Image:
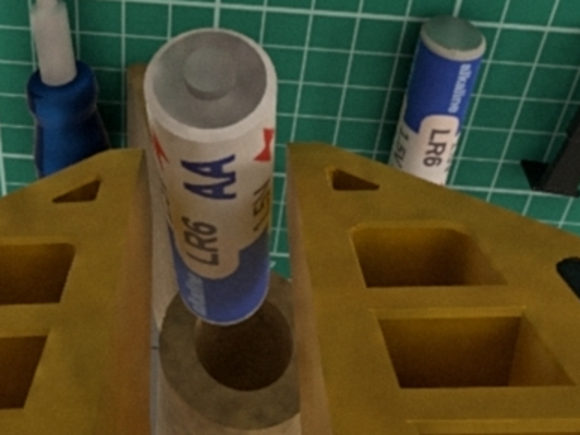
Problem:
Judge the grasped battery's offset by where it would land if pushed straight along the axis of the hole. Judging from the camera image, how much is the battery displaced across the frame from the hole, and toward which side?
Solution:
4 mm toward the left

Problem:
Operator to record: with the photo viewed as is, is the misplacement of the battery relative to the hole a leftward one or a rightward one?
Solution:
Leftward

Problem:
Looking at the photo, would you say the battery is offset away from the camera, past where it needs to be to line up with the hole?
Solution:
No

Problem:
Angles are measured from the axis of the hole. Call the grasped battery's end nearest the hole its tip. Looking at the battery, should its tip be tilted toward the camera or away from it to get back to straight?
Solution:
toward

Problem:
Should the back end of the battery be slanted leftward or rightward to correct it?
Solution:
It should be slanted rightward.

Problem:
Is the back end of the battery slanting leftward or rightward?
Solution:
It slants leftward.
